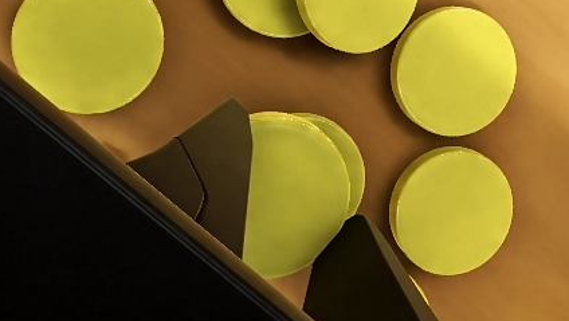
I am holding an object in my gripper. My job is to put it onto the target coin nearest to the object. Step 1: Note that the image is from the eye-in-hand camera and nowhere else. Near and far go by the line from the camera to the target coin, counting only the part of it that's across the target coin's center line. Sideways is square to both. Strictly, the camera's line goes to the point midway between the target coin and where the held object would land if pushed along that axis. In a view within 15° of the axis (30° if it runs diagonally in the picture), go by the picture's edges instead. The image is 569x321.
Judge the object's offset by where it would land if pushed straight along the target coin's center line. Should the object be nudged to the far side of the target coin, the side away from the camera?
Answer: Yes
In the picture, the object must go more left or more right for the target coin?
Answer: More right
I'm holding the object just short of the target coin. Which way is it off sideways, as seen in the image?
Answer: Left.
